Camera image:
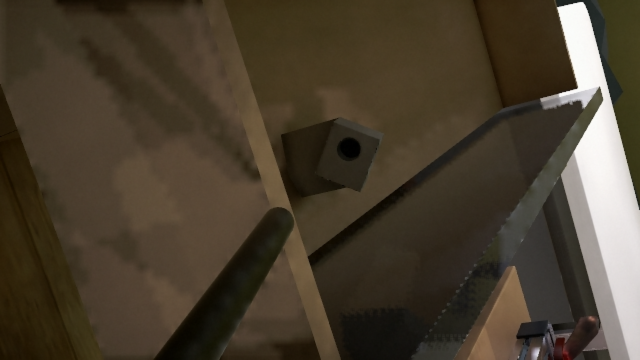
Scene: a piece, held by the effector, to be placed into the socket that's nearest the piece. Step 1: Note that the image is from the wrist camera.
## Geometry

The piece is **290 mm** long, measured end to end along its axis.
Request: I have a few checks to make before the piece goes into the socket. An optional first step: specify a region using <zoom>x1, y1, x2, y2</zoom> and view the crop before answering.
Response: <zoom>240, 80, 430, 270</zoom>
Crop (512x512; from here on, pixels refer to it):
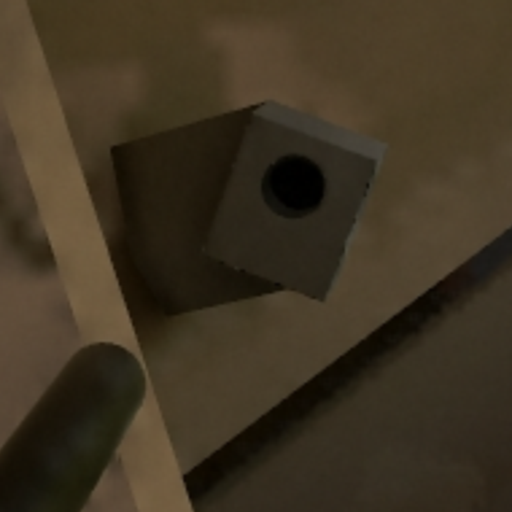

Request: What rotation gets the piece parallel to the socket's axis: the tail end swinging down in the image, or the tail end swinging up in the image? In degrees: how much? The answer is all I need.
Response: Up, 1°

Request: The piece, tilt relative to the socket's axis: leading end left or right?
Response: Left

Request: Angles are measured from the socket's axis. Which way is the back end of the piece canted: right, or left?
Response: It's canted right.

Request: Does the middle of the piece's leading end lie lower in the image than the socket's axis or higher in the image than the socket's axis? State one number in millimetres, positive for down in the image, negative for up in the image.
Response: -2.7

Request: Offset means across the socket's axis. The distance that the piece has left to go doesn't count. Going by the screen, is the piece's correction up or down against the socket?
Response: The correction is down on the screen.

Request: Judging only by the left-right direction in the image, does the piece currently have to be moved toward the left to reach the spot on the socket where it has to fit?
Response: Yes

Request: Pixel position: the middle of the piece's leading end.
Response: (104, 383)

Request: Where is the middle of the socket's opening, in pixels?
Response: (293, 186)

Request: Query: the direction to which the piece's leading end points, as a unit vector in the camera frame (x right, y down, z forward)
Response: [0.12, -0.21, 0.97]

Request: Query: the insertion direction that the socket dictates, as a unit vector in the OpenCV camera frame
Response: [0.17, -0.19, 0.97]

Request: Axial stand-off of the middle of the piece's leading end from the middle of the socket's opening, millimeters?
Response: Unclear from nearly end-on: about 164 to 203 mm. A side view would settle it.

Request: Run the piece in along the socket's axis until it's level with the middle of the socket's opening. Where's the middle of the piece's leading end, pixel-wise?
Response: (301, 174)

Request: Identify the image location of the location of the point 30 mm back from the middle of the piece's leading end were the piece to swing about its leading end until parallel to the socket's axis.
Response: (33, 459)
